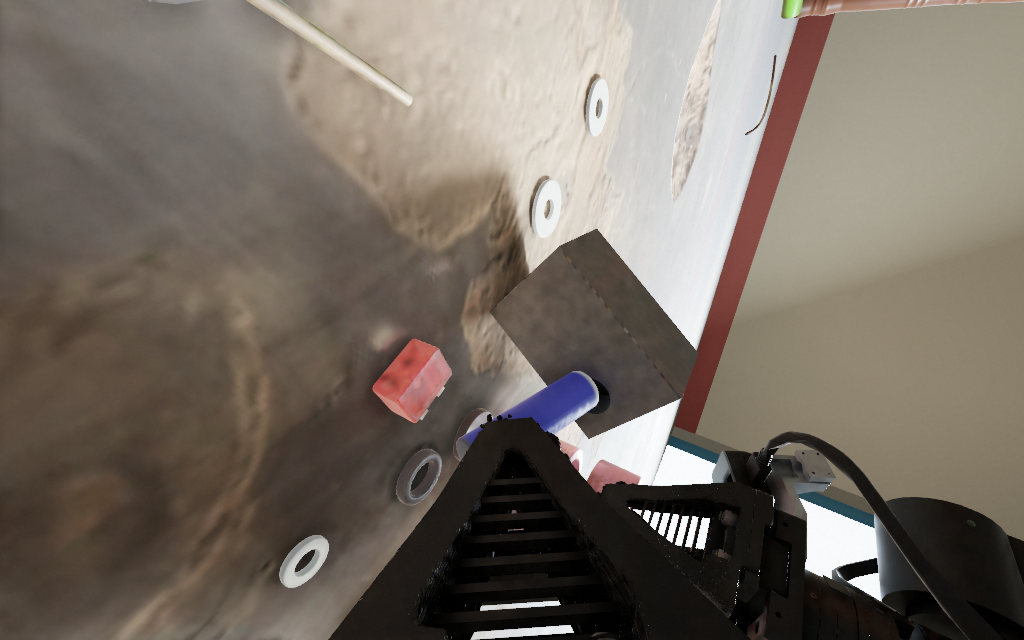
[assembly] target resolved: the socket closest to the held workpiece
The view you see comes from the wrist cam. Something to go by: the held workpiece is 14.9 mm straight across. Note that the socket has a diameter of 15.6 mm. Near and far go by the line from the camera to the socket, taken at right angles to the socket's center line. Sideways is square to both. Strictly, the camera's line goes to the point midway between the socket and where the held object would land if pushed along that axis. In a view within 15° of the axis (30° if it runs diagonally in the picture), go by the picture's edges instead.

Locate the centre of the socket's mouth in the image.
(590, 396)

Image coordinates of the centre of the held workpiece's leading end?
(586, 387)

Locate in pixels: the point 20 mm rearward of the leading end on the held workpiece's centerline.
(547, 411)

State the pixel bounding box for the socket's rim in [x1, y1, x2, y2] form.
[571, 377, 610, 413]

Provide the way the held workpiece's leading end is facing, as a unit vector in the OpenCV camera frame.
[0.77, -0.33, 0.55]

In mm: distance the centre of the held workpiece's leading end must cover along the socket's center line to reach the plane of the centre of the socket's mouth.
2 mm

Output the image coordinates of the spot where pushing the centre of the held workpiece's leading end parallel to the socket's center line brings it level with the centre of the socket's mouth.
(588, 383)

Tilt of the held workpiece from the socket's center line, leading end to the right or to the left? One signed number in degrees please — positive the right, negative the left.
15

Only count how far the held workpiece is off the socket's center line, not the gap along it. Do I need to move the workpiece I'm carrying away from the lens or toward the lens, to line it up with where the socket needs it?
I need to move it away from the lens.

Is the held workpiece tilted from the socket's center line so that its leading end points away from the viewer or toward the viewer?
toward
